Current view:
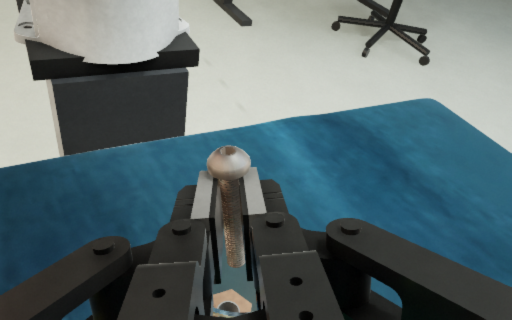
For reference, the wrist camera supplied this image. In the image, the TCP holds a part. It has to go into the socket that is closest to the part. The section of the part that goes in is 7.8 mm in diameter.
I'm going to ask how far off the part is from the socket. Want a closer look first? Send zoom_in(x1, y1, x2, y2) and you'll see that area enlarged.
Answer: zoom_in(130, 160, 290, 320)
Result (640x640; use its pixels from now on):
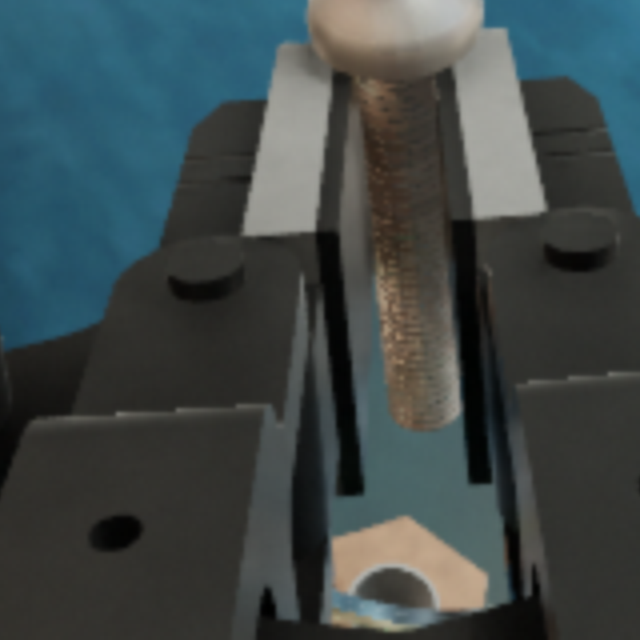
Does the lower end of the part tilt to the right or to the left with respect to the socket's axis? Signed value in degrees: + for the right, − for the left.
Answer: 11
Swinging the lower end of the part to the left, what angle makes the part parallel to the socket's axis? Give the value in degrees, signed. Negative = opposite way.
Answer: 11
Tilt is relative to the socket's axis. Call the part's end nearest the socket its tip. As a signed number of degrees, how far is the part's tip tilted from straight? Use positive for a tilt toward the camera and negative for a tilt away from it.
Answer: +3°
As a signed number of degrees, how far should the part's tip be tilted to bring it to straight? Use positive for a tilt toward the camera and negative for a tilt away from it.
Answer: -3°
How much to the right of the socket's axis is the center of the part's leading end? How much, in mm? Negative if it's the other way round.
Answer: -1.1
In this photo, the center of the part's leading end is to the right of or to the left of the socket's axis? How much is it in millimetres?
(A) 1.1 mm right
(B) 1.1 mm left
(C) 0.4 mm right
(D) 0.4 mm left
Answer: B
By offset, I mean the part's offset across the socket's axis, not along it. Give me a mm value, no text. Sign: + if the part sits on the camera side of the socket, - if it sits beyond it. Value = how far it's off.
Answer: -4.6
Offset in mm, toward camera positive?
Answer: -4.6 mm
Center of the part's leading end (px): [426, 408]
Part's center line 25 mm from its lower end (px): [412, 227]
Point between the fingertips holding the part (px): [401, 168]
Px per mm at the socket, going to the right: 9.0
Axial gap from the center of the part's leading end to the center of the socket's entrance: 29.7 mm
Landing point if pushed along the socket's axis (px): [392, 566]
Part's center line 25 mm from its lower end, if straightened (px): [462, 245]
